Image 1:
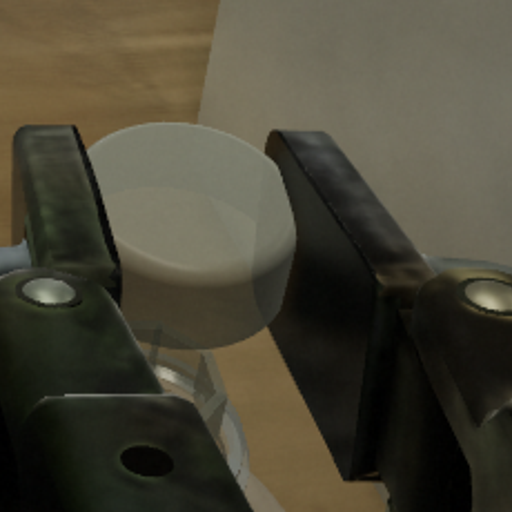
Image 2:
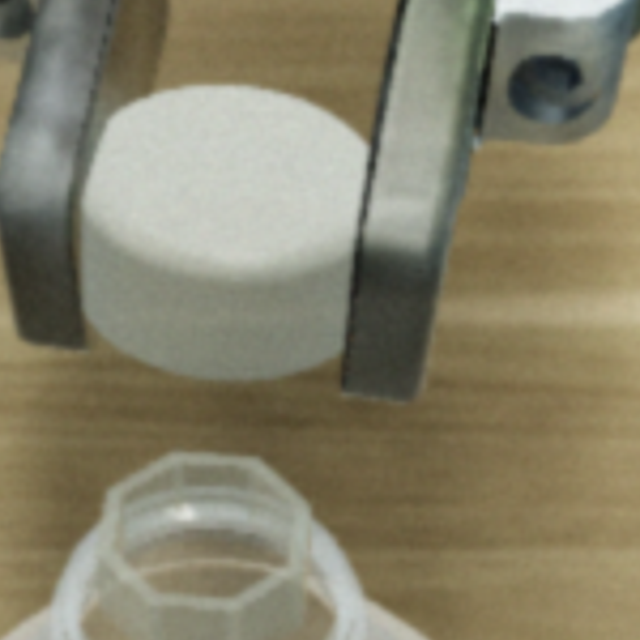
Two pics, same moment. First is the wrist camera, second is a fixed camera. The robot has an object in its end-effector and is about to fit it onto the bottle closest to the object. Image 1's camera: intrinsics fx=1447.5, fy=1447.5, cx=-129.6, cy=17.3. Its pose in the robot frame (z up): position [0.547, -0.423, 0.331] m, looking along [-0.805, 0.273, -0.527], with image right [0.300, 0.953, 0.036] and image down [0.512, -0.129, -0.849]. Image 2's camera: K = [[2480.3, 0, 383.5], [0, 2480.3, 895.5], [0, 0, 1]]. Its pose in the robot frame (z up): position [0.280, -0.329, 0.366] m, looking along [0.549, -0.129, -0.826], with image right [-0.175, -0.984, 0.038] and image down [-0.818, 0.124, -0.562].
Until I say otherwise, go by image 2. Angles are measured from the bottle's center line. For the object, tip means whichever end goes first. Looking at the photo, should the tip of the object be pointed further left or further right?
It should be pointed further right.
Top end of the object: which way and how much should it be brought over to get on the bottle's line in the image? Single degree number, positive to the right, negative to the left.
-3°
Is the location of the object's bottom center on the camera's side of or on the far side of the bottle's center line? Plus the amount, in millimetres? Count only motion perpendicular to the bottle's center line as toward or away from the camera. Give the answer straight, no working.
Far side, 5.9 mm
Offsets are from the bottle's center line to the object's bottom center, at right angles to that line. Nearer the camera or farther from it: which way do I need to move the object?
Nearer the camera.
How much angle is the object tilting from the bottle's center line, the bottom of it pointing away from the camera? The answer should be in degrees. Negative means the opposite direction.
-4
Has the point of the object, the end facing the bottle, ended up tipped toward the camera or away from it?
Toward the camera
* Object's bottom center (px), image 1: (172, 263)
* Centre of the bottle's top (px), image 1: (146, 374)
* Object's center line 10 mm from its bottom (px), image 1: (184, 199)
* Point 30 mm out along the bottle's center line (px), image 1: (182, 186)
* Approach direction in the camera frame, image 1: [-0.04, 0.85, 0.53]
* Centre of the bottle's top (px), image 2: (204, 529)
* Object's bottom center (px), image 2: (226, 282)
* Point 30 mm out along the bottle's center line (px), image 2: (196, 274)
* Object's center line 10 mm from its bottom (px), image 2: (230, 182)
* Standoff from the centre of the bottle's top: 23.8 mm
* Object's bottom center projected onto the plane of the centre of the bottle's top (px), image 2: (230, 480)
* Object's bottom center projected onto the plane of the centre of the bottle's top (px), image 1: (144, 411)
